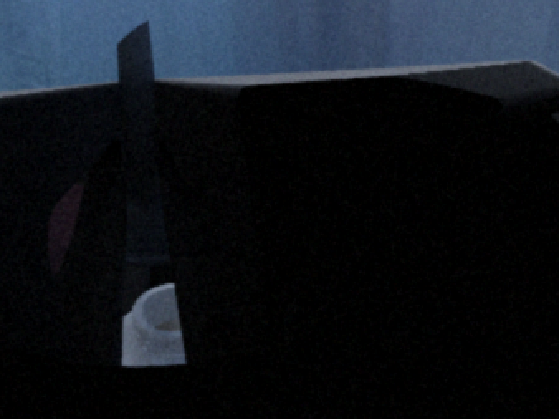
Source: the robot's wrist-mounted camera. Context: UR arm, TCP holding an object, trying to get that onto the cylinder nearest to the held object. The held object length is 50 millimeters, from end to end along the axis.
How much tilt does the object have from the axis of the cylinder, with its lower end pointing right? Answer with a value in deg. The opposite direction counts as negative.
-0.5
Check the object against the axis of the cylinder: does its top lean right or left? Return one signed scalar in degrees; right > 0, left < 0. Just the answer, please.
0.5
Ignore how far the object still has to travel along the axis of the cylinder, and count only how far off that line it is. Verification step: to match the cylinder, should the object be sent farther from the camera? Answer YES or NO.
YES
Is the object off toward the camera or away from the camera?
toward the camera
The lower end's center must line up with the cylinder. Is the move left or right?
Right
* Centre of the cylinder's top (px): x=174, y=308
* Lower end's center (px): x=149, y=238
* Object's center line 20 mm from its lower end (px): x=143, y=160
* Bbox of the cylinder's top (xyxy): [131, 281, 218, 339]
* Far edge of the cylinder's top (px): x=171, y=281
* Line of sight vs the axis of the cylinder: 46.0 degrees
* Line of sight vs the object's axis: 56.8 degrees
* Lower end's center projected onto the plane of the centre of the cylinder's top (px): x=159, y=330
